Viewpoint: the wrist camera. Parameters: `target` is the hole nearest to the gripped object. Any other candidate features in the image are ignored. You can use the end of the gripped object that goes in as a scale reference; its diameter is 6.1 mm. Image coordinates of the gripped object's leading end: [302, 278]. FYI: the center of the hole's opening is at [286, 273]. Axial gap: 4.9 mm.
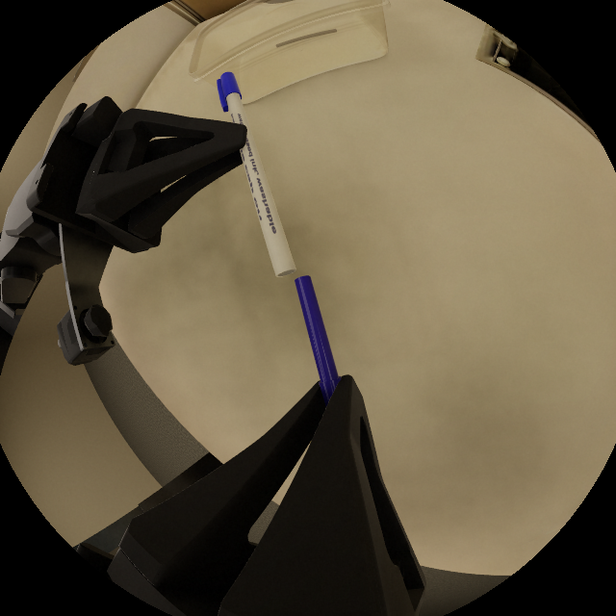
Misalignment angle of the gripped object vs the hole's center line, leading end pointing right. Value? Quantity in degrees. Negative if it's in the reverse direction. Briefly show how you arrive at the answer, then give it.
Leading end at [302, 278]
30 mm back along its center line: [324, 361]
If it were straight, that would be at [328, 358]
The difference has a component of 4.6 px left
At about 2.87 px/mm, that's 4.6 / 2.87 = 1.6 mm
Its tail end leans asin(1.6 / 30) = 3° that way, so its leading end points right
Answer: +3

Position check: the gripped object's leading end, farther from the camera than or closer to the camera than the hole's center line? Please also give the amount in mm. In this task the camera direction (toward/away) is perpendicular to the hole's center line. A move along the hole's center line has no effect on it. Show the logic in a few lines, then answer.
Leading end at [302, 278], hole at [286, 273]
Gap along the axis ≈ 4.9 mm
Pushed straight in, it lands at [298, 266]
Its miss has a component of 2.9 px closer to the camera
Scale that way ≈ 0.59 px/mm
Offset = 2.9 / 0.59 = 4.9 mm
Answer: 4.9 mm closer

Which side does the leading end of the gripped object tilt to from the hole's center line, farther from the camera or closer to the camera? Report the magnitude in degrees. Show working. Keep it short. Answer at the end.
If it were straight, the gripped object would be seen about 80° from end-on
It's seen about 72° from end-on
Its tail end leans 80 - 72 = 8° closer to the camera, so its leading end points farther from the camera
Answer: 8° farther

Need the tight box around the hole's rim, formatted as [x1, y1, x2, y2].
[277, 269, 294, 276]

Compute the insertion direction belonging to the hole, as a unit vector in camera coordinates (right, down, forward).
[-0.31, -0.95, 0.04]

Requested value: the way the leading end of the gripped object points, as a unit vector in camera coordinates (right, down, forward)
[-0.25, -0.95, 0.19]
